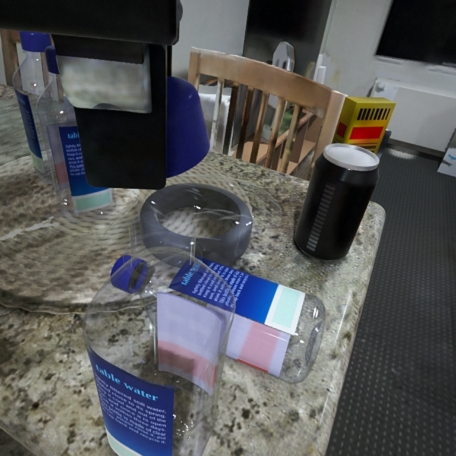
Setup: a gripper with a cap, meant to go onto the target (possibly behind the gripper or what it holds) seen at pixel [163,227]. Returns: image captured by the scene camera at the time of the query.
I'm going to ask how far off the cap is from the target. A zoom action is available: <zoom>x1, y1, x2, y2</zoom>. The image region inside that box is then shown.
<zoom>40, 90, 240, 290</zoom>
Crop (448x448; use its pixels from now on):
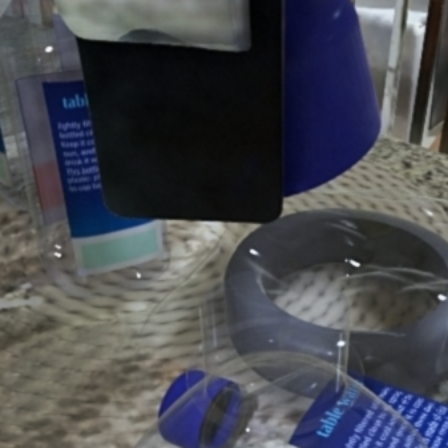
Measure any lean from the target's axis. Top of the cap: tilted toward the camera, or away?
Toward
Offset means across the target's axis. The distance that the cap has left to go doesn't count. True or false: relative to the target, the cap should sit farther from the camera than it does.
True
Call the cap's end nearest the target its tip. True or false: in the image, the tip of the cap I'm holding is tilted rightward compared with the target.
True
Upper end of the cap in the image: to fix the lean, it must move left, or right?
right
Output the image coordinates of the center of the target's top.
(276, 308)
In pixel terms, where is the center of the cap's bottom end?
(276, 140)
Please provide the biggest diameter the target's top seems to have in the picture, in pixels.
150 px
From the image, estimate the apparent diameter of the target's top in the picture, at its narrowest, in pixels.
88 px
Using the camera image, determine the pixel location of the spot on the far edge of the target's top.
(276, 267)
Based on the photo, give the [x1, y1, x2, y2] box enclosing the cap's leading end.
[171, 86, 381, 206]
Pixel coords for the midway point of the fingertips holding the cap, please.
(214, 134)
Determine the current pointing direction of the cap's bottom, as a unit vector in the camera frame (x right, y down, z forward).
[0.14, 0.71, 0.69]
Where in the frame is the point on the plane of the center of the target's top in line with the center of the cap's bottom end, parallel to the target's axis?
(277, 313)
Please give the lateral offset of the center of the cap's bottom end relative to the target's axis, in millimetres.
1.5 mm
